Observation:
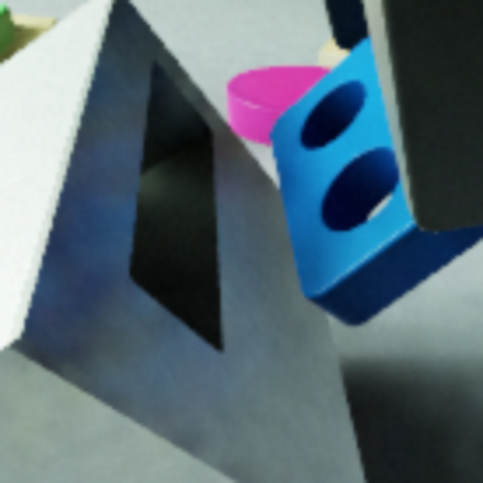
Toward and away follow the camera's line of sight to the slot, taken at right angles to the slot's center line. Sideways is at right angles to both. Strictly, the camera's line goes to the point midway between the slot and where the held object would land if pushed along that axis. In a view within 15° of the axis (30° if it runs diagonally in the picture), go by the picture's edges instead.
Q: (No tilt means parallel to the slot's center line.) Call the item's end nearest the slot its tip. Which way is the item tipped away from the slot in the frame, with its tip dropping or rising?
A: dropping

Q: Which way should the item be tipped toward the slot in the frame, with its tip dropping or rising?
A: rising

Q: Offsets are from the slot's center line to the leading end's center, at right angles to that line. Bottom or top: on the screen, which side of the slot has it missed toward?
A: bottom

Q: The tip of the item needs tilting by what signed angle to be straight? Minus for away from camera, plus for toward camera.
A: +5°

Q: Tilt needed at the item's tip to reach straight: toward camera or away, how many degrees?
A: Toward, 5°

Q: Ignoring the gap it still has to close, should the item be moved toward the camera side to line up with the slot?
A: Yes

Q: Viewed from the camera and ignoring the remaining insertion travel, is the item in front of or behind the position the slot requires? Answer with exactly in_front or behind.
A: behind
